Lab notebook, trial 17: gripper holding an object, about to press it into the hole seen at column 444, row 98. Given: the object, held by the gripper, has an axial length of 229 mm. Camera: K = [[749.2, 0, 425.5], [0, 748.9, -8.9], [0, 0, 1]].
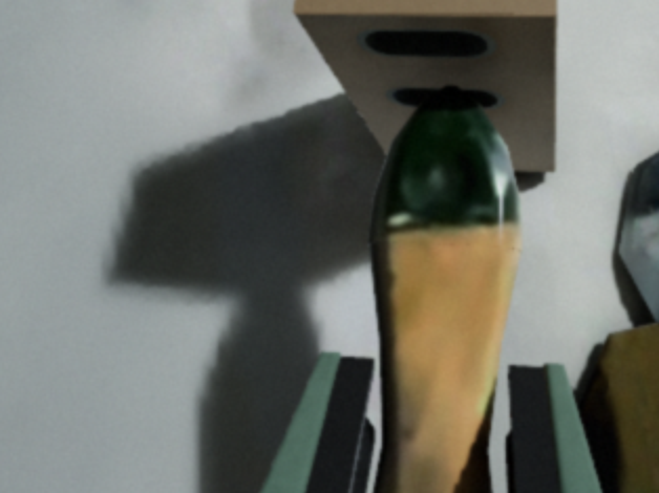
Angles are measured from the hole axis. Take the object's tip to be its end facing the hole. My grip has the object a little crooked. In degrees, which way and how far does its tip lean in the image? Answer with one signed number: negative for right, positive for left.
2°
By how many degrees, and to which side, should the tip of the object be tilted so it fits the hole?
2° to the right
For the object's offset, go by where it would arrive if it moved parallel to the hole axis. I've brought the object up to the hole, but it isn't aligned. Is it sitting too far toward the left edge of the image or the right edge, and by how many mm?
The right edge, 2 mm
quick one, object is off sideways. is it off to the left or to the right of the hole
to the right
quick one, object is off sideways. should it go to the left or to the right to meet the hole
to the left
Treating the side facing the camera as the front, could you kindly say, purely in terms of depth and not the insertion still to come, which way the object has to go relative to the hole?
Toward the back
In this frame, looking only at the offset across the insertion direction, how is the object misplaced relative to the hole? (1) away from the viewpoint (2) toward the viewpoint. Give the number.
2
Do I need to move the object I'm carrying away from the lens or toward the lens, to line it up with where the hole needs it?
I need to move it away from the lens.
